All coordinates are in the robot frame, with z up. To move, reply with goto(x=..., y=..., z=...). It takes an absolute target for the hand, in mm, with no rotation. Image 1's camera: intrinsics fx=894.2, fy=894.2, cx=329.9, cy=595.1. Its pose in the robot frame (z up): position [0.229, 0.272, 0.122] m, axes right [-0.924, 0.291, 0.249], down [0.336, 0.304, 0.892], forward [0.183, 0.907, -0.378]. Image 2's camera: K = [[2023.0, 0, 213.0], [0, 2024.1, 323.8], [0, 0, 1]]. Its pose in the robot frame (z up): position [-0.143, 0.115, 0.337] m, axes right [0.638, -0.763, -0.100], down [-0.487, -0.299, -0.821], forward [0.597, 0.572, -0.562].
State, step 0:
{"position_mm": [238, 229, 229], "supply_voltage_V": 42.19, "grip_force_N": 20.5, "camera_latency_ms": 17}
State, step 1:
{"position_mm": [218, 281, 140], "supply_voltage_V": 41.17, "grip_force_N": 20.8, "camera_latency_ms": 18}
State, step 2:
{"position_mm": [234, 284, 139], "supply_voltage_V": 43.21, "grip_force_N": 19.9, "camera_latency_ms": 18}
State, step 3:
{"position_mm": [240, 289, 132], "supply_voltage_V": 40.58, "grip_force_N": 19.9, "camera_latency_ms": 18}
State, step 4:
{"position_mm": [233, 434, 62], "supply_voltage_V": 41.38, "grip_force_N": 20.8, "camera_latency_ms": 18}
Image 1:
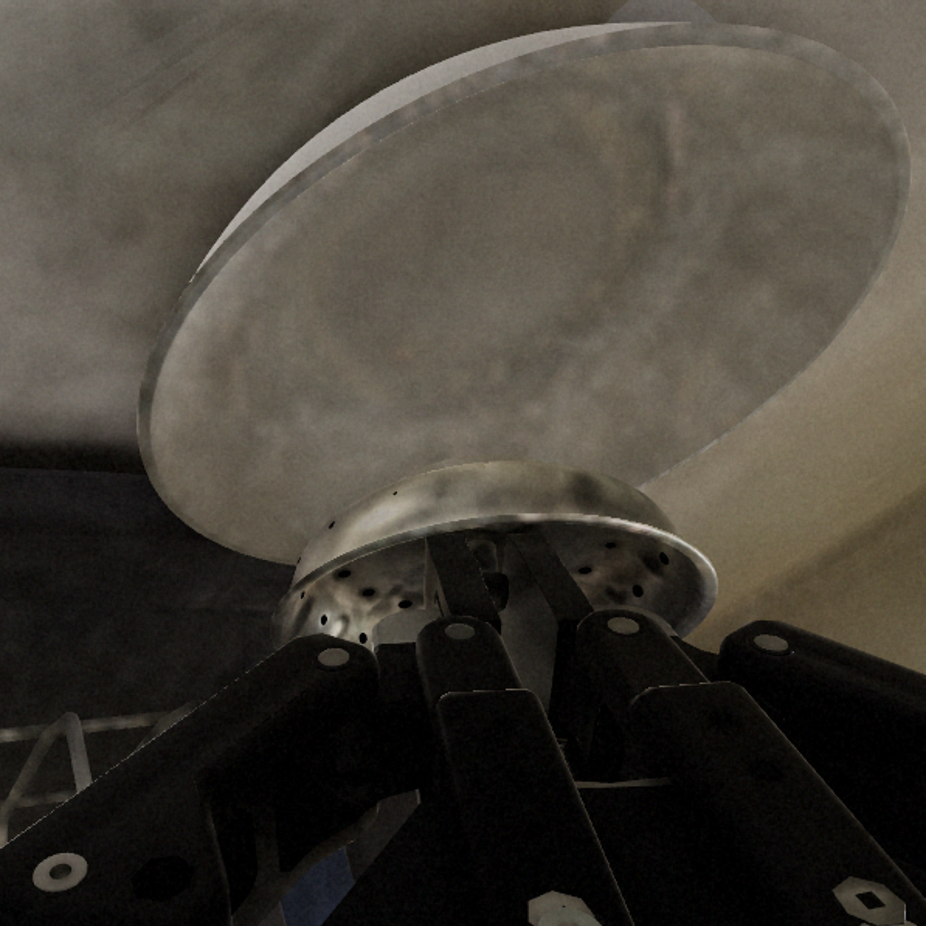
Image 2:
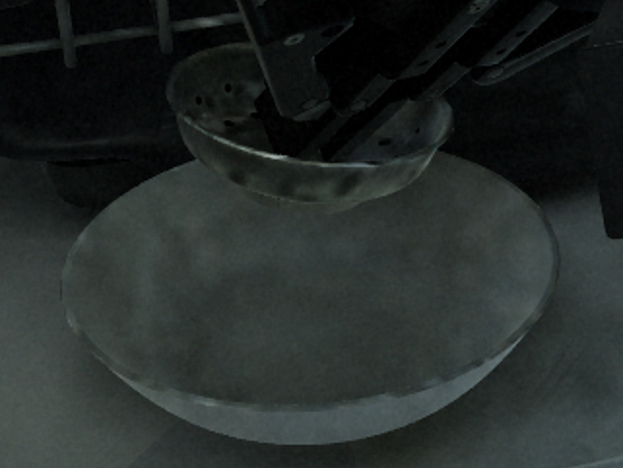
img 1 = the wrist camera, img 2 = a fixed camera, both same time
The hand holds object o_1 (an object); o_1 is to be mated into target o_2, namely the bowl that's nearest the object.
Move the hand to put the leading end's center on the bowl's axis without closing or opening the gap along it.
goto(x=219, y=420, z=62)
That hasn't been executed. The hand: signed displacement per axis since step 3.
[-7, 145, -70]
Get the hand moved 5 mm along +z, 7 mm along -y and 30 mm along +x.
goto(x=263, y=427, z=67)
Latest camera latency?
18 ms
